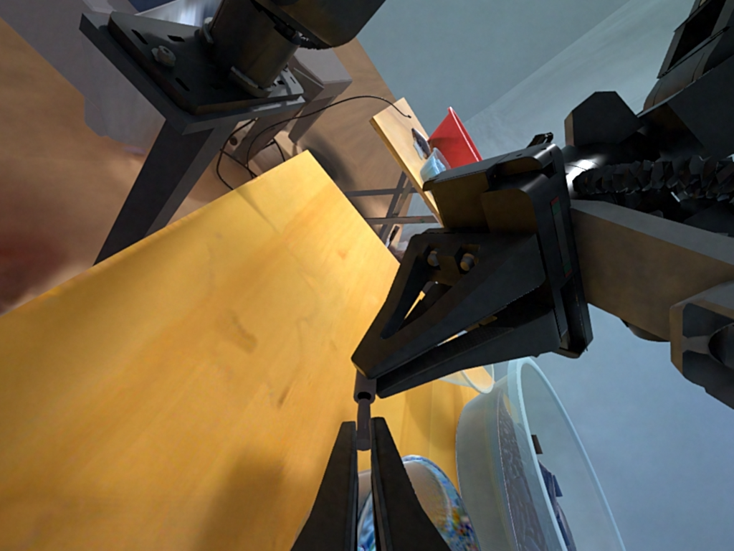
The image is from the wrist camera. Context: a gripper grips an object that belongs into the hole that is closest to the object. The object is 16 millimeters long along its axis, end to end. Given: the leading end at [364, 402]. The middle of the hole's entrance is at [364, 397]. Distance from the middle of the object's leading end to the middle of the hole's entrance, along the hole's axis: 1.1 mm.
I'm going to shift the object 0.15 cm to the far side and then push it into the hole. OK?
Not yet. That move goes the wrong way. Tilt the object's back end 4° left, pivoting on its leading end. Shift the object 0.15 cm to the near side. Then slide it straight in.
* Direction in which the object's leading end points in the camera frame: [0.01, -0.44, 0.90]
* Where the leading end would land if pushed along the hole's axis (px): [364, 400]
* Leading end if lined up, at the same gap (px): [364, 399]
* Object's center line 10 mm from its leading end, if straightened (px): [361, 427]
